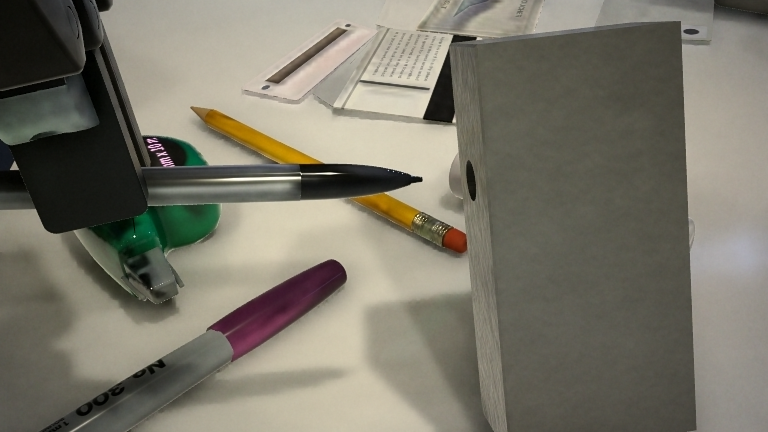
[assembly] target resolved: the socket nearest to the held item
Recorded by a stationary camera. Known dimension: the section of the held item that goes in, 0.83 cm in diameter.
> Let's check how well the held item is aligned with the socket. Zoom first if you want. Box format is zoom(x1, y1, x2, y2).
zoom(280, 20, 560, 300)
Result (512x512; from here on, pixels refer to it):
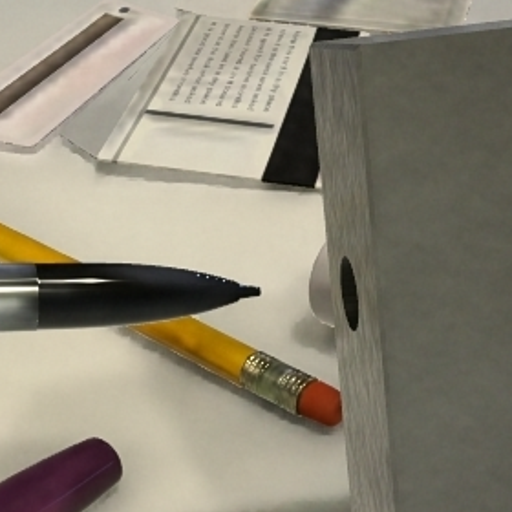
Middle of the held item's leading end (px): (259, 291)
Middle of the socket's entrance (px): (349, 293)
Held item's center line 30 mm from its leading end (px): (23, 297)
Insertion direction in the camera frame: [0.99, -0.13, 0.11]
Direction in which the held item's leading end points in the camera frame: [0.98, -0.03, 0.19]
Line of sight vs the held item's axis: 76°
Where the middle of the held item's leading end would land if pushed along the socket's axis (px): (348, 279)
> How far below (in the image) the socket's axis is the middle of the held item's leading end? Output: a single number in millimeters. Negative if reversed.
-1.8
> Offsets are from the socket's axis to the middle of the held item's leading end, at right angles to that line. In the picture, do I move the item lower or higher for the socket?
Move it lower in the picture.
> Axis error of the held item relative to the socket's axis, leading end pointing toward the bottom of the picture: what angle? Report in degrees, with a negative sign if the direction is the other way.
6
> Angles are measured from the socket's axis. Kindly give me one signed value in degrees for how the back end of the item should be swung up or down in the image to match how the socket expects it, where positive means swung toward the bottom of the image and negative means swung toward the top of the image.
+6°
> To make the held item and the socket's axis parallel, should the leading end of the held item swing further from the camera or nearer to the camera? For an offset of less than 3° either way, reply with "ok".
Nearer
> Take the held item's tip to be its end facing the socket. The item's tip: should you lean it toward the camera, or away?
toward
